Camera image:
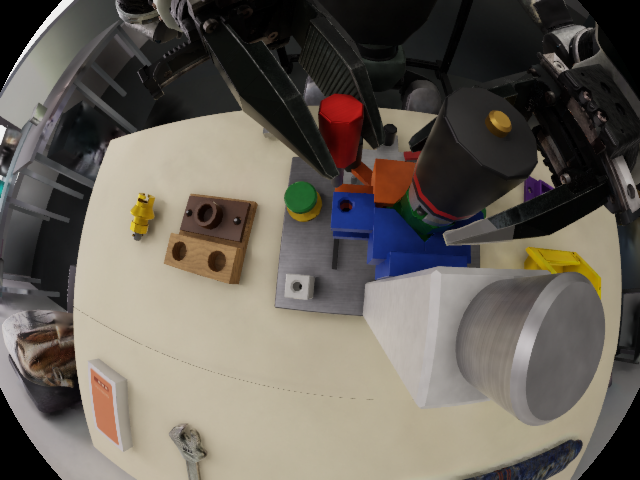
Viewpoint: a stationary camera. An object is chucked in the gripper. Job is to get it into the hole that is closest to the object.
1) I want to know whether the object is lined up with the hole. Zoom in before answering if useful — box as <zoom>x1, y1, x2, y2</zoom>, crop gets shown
<zoom>280, 120, 380, 220</zoom>
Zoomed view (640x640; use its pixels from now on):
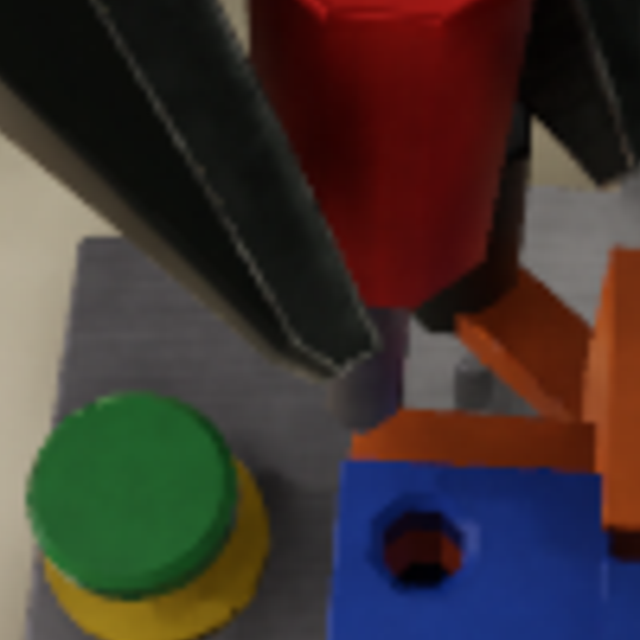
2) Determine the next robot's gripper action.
Tilt the object's upper end 4° left, pivoting on its bottom. Shift the object 4.9 mm right and 9.0 mm closer to the camera. Then slide it straight in.
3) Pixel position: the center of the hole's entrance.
(422, 543)
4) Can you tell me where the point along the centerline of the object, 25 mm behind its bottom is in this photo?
(370, 277)
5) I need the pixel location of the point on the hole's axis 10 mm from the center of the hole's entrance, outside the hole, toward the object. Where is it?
(422, 504)
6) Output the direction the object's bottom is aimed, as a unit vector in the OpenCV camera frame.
[0.03, 0.22, 0.98]
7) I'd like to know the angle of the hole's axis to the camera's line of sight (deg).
19
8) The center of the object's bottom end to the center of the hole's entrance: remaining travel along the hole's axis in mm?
7.5 mm
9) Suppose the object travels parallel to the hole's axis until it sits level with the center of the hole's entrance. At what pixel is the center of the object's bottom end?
(363, 455)
